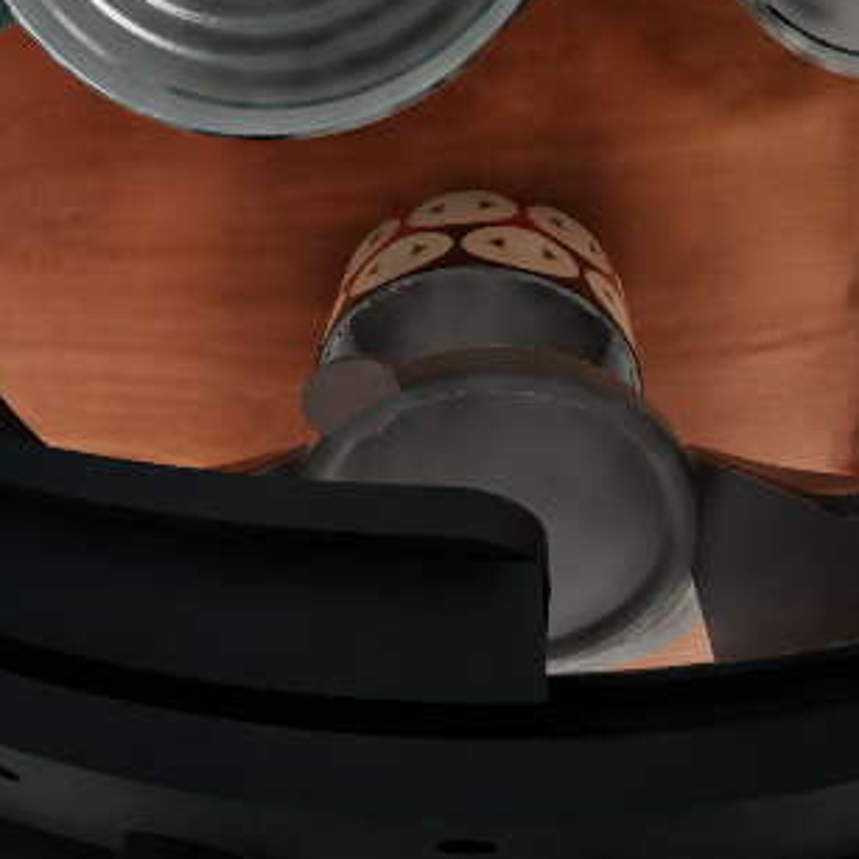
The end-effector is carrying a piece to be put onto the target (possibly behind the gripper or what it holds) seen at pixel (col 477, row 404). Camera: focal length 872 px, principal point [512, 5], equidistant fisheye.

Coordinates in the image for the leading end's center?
[497, 511]
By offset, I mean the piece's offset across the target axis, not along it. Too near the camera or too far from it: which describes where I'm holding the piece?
Too far from it.
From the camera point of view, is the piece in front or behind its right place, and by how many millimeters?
Behind, 5 mm
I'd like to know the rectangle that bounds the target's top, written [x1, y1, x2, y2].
[313, 263, 643, 515]
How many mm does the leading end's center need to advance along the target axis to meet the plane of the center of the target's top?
24 mm
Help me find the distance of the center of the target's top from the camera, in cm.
17.1 cm
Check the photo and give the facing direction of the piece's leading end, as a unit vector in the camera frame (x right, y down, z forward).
[0.00, -0.06, 1.00]
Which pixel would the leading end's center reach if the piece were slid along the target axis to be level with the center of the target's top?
[498, 423]
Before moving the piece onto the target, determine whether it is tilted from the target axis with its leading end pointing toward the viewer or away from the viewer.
Away
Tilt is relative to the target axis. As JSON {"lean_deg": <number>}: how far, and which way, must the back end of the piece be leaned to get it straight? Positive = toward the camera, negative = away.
{"lean_deg": -9.3}
